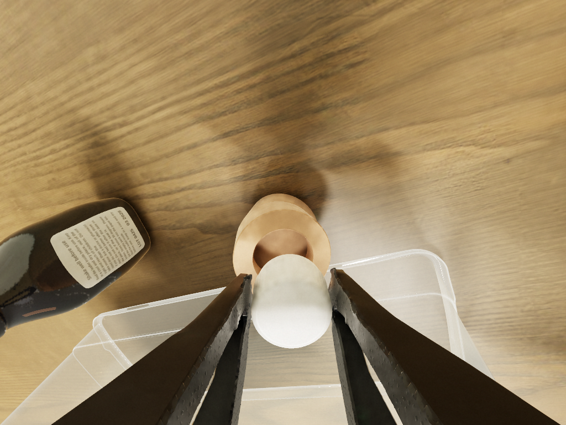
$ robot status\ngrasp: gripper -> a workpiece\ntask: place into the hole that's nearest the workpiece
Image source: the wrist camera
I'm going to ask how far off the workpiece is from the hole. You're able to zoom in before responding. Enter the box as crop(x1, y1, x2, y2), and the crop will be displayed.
crop(220, 220, 350, 350)
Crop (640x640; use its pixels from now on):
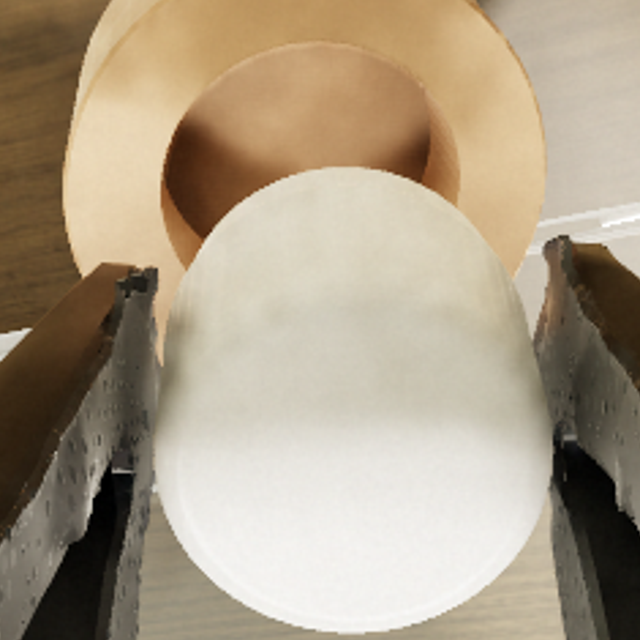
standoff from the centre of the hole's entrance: 17.6 mm

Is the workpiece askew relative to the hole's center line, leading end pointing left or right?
right

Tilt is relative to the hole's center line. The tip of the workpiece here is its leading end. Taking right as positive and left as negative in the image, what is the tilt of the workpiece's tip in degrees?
7°
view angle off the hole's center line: 25 degrees

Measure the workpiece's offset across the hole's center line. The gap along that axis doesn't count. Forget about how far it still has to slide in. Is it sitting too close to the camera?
No

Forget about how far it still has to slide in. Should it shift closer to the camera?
Yes
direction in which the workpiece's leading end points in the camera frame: [-0.01, -0.22, 0.98]
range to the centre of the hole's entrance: 12.0 cm
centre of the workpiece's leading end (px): (344, 316)
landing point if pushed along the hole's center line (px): (316, 230)
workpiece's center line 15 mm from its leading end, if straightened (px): (376, 416)
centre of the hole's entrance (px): (312, 188)
